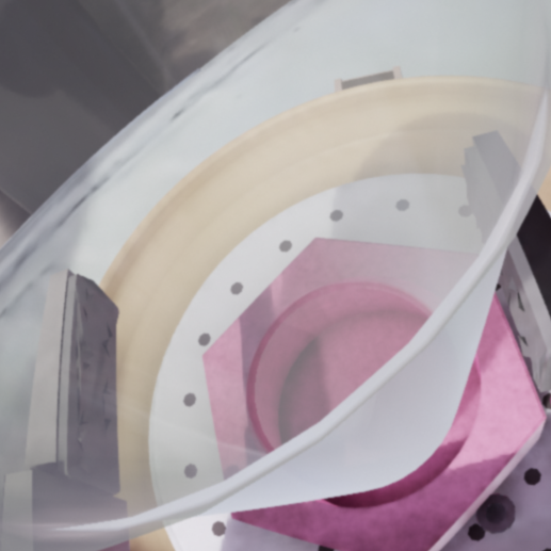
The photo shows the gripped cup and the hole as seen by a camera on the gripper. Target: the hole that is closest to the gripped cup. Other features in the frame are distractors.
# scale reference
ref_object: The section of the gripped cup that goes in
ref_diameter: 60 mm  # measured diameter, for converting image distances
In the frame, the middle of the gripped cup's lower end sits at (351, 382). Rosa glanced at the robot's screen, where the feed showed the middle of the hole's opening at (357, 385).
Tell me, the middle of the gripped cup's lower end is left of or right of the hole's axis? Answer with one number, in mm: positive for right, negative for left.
-0.5

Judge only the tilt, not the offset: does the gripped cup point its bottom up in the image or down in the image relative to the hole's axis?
Up

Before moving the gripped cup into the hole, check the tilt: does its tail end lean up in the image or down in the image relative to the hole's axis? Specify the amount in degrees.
2° down
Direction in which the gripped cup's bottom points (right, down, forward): [0.23, 0.36, 0.90]
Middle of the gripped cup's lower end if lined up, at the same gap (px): (353, 379)
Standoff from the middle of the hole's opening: 4.9 mm

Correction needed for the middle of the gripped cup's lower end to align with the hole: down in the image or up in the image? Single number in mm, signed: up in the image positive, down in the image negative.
+0.7

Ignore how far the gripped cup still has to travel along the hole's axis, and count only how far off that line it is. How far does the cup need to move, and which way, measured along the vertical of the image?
0.7 mm toward the top
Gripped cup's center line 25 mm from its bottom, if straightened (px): (321, 349)

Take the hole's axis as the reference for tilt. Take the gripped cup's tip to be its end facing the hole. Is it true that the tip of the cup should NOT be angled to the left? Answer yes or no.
yes

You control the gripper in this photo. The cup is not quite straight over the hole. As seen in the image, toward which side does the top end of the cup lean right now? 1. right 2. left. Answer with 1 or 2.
1
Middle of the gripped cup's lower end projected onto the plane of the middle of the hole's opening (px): (356, 388)
